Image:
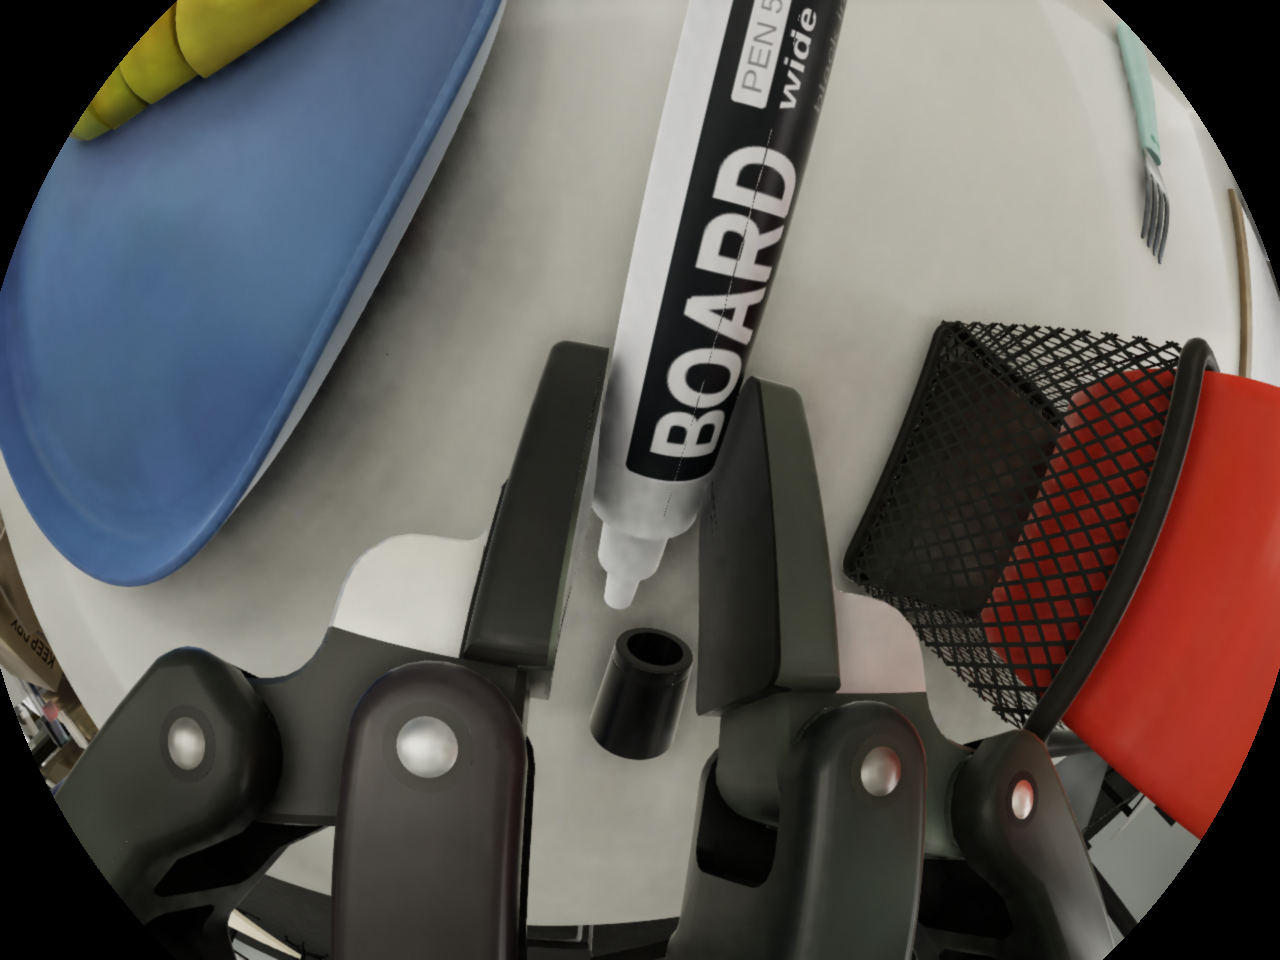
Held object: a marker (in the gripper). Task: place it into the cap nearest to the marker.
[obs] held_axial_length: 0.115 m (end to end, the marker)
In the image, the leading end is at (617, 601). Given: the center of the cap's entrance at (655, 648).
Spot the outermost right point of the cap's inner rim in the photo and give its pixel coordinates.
(683, 654)
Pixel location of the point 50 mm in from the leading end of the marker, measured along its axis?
(684, 342)
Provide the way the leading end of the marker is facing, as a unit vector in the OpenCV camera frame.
[-0.19, 0.79, 0.58]
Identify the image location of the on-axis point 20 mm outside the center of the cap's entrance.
(680, 555)
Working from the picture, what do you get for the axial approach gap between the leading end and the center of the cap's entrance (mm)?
7.6 mm
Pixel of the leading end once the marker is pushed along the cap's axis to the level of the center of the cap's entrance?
(610, 634)
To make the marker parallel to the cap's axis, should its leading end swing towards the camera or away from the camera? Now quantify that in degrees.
Towards, 22 degrees
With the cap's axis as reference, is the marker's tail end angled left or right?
Right
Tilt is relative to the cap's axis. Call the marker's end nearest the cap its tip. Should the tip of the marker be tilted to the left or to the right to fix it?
The tip should be tilted to the right.
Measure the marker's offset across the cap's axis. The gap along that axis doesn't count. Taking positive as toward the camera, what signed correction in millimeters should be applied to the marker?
+1.1 mm
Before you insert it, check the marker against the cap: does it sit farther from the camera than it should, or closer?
Farther
